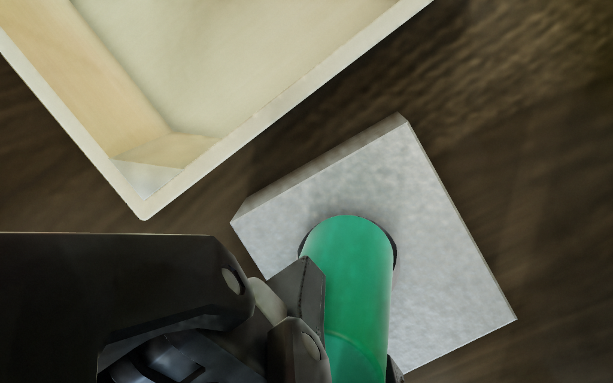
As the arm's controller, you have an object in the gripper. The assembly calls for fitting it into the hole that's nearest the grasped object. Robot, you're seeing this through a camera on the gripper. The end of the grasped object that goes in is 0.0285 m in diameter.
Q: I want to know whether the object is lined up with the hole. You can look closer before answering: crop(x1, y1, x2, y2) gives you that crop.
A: crop(210, 93, 500, 383)
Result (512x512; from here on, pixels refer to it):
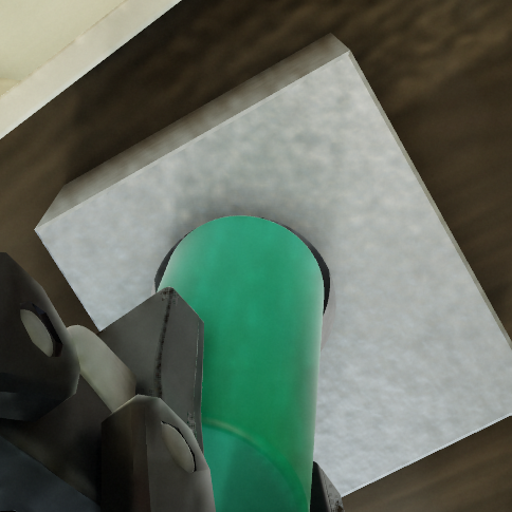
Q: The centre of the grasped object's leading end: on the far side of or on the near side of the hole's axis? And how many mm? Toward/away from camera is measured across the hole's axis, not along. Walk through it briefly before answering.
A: Leading end at (244, 287), hole at (242, 305)
Gap along the axis ≈ 3.2 mm
Pushed straight in, it lands at (243, 281)
Its miss has a component of 24.4 px to the near side
Scale that way ≈ 5.18 px/mm
Offset = 24.4 / 5.18 = 4.7 mm
Answer: 4.7 mm to the near side
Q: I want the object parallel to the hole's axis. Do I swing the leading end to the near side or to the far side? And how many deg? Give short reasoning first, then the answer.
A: If it were straight, the object would be seen about 20° from end-on
It's seen about 28° from end-on
Its tail end leans 28 - 20 = 8° to the far side, so its leading end points to the near side
Answer: 8° to the far side
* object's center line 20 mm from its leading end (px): (229, 343)
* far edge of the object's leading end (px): (248, 357)
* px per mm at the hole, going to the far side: 5.1
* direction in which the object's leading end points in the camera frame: [0.18, -0.35, 0.92]
